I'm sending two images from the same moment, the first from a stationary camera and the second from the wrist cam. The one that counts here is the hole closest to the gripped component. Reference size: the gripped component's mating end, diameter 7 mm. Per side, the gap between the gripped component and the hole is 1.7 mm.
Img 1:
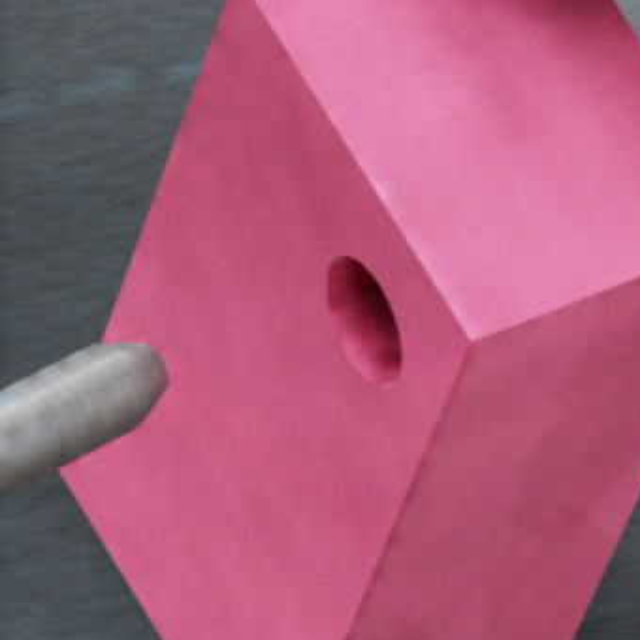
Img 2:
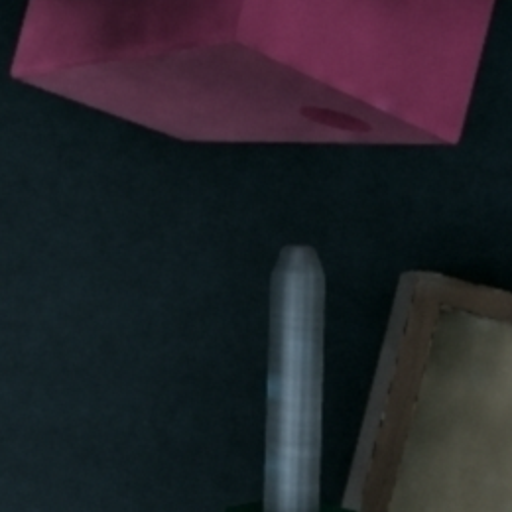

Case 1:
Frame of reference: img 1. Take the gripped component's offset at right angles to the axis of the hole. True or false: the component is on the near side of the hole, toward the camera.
True

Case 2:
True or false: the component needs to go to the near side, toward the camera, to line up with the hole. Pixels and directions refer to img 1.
False

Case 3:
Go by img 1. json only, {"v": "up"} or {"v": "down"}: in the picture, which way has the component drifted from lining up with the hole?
{"v": "up"}

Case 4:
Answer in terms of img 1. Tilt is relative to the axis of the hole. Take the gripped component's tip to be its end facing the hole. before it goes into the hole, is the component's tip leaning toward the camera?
no

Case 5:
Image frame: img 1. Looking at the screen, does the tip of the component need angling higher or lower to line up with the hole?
Lower

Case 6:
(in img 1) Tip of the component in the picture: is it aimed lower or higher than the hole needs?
higher
